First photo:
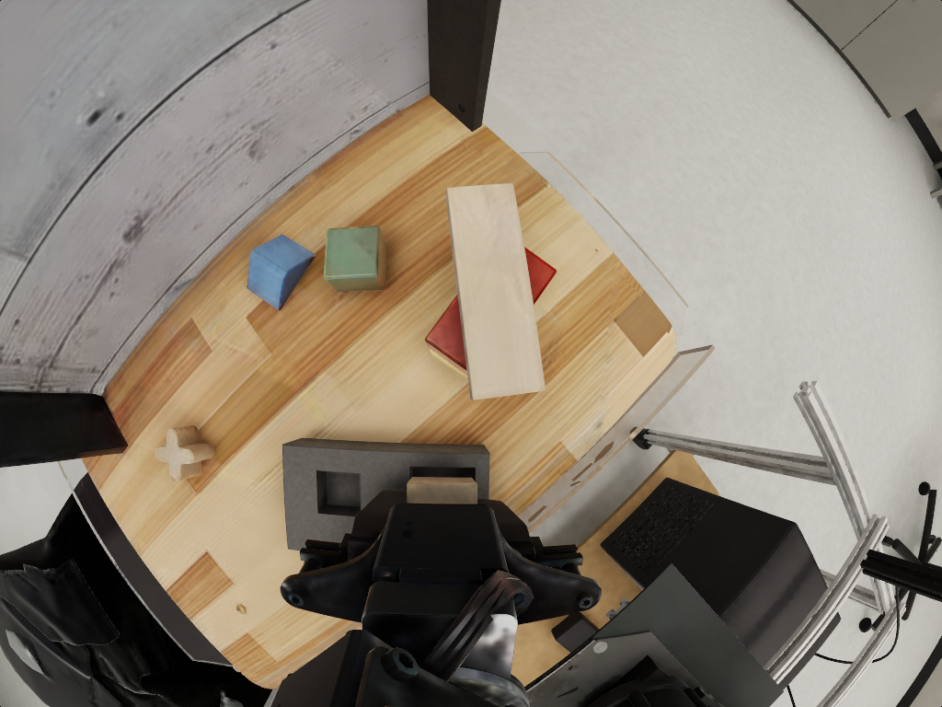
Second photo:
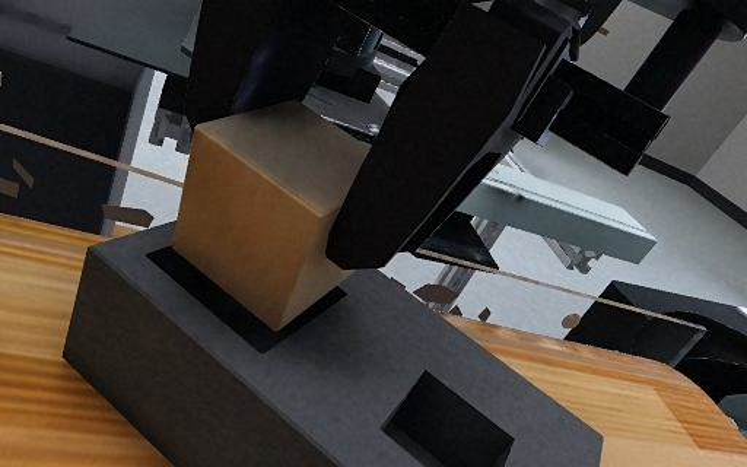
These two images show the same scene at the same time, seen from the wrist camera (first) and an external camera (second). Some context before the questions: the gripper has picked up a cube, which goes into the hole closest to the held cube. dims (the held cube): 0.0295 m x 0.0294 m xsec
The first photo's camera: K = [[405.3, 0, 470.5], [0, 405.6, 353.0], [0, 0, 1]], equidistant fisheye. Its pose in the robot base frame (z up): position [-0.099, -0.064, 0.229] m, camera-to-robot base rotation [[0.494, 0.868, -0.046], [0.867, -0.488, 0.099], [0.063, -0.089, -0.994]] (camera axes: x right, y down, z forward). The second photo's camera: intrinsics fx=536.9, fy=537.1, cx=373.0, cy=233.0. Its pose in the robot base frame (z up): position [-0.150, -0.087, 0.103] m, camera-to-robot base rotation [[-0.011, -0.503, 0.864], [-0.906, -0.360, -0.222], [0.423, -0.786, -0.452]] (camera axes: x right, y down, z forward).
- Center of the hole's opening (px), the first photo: (442, 498)
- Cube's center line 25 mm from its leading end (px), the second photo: (300, 168)
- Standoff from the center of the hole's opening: 3.4 mm
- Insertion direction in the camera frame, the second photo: [-0.42, 0.79, 0.45]
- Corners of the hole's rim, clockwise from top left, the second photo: (143, 254), (249, 218), (348, 294), (262, 355)
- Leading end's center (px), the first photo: (441, 506)
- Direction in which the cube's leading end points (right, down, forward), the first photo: [-0.07, 0.22, 0.97]
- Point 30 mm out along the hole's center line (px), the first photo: (441, 517)
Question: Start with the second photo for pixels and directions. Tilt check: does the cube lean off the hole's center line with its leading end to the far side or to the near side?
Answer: Far side
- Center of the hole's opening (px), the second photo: (254, 276)
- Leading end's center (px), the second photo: (269, 260)
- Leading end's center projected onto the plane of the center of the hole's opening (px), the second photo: (264, 272)
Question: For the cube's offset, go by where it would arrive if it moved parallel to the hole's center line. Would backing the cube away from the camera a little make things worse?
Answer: Yes
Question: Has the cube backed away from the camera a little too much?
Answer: Yes
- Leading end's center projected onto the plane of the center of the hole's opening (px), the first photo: (441, 504)
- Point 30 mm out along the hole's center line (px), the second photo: (304, 160)
